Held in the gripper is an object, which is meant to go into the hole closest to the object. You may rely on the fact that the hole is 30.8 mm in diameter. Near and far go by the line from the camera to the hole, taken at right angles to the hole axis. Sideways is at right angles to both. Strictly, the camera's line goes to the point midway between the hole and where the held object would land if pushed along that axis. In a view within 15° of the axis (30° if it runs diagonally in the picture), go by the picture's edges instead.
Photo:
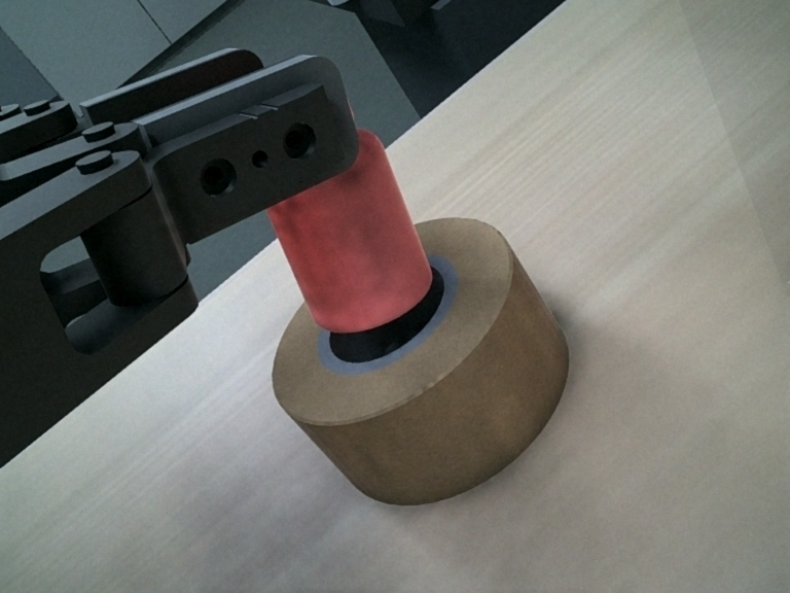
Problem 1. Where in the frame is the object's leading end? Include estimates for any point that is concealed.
(372, 296)

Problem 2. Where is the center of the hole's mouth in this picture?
(385, 311)

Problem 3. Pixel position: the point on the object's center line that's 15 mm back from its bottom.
(349, 240)

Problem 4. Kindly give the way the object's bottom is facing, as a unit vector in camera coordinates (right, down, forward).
[0.32, 0.82, 0.47]

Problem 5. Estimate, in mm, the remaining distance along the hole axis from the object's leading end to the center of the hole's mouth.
5.5 mm

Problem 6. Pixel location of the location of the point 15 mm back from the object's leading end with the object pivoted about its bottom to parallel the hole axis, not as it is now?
(337, 249)

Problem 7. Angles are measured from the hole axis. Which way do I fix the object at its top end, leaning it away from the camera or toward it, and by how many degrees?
Toward the camera, 3°

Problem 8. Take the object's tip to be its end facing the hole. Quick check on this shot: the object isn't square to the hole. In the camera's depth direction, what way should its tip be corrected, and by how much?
Away from the camera, 3°

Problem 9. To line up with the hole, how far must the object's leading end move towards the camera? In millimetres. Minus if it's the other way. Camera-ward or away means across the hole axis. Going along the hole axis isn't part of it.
-0.4
